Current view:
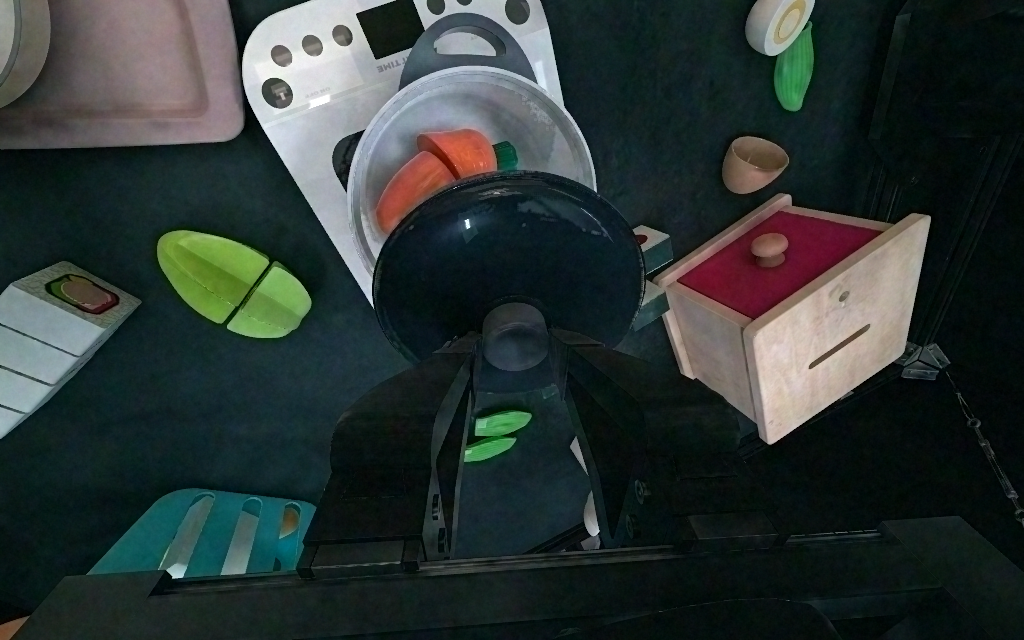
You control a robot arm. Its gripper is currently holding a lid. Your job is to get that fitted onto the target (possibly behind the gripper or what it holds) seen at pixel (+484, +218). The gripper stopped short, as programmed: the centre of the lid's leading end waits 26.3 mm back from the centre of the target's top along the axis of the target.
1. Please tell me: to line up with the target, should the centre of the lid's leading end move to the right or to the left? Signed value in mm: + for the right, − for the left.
-4.1
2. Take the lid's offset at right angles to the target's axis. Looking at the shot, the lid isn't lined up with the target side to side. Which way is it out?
Right
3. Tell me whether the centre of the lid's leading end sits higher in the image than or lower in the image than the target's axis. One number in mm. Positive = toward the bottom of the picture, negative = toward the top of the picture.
31.1
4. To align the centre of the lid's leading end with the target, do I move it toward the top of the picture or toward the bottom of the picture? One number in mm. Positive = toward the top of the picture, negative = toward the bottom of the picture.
31.1
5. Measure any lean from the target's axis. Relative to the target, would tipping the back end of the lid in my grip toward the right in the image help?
Yes
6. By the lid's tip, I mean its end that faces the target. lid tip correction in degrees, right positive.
-13
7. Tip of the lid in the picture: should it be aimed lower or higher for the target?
lower
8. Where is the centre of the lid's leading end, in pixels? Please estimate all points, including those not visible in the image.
[511, 301]
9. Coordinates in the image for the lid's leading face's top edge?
[514, 167]
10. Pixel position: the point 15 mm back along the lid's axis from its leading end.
[513, 324]
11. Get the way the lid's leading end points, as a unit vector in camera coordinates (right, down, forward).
[-0.08, -0.66, 0.75]
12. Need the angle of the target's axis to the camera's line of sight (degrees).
19
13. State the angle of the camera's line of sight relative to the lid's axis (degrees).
39
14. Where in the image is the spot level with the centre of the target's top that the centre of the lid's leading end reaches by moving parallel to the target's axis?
[494, 280]
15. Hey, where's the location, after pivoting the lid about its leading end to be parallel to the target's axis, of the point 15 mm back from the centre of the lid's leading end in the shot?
[522, 316]
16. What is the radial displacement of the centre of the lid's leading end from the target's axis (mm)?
31.3
